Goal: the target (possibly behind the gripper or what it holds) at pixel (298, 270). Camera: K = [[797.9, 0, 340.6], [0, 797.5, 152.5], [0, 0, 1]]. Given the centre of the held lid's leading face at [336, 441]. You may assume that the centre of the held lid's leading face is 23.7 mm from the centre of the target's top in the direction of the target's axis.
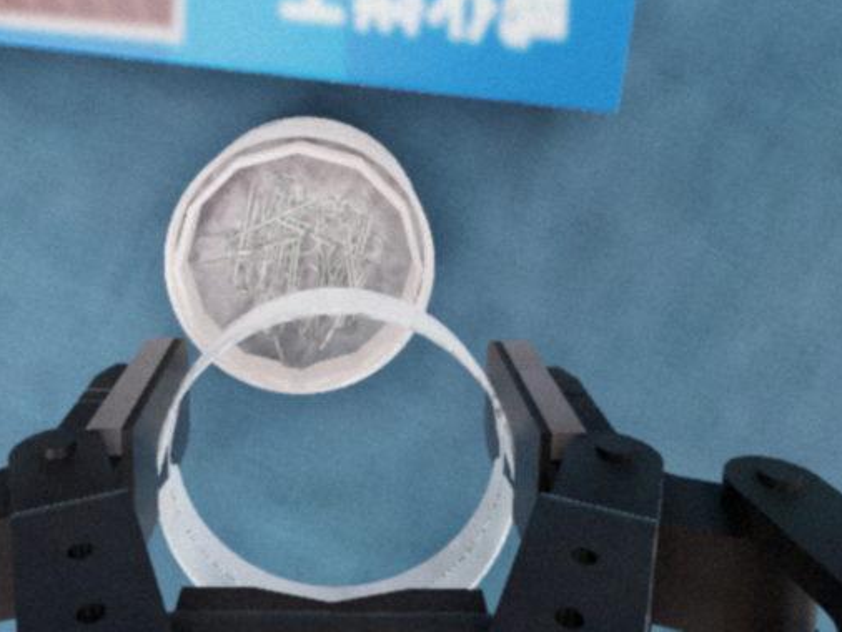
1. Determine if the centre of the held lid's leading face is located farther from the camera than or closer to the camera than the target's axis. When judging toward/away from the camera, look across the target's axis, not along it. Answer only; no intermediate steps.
Farther
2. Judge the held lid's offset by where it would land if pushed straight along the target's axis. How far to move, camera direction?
23.8 mm toward the camera.
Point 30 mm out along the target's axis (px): [288, 319]
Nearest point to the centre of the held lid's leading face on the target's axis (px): [290, 307]
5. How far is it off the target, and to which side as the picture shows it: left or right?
10.0 mm to the right
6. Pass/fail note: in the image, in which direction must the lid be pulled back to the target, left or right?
Left
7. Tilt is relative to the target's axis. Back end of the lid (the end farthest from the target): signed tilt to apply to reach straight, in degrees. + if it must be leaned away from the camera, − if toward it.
-2°
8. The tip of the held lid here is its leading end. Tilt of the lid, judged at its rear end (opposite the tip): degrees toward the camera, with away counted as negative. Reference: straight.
-2°
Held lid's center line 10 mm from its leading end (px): [336, 473]
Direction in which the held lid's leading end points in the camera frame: [0.00, -0.16, 0.99]
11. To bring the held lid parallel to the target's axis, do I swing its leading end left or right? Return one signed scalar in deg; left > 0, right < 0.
-1
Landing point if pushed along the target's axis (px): [337, 386]
